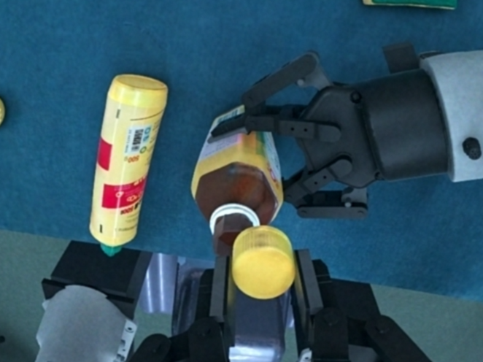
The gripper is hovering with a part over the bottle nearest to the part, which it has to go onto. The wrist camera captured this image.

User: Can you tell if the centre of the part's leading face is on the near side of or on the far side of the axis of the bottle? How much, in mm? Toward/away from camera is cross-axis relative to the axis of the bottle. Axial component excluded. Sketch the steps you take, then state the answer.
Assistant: Leading end at [261, 251], bottle at [233, 246]
Gap along the axis ≈ 18.5 mm
Pushed straight on, it lands at [260, 229]
Its miss has a component of 16.6 px to the near side
Scale that way ≈ 1.46 px/mm
Offset = 16.6 / 1.46 = 11.4 mm
So: Near side, 11.4 mm
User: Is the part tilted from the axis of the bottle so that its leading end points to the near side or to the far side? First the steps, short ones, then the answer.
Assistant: If it were straight, the part would be seen about 40° from end-on
It's seen about 33° from end-on
Its back end leans 40 - 33 = 7° to the near side, so its leading end points to the far side
So: Far side
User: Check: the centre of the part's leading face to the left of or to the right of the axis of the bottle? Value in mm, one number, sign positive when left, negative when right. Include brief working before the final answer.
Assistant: Leading end at [261, 251], bottle at [233, 246]
Gap along the axis ≈ 18.5 mm
Pushed straight on, it lands at [260, 229]
Its miss has a component of 27.1 px right
Scale that way ≈ 1.83 px/mm
Offset = 27.1 / 1.83 = 14.8 mm
So: -14.8
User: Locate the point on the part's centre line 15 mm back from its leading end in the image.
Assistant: [262, 269]
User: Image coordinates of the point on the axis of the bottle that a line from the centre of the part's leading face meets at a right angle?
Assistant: [232, 268]
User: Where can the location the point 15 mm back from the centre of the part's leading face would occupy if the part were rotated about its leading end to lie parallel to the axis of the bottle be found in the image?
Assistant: [262, 272]
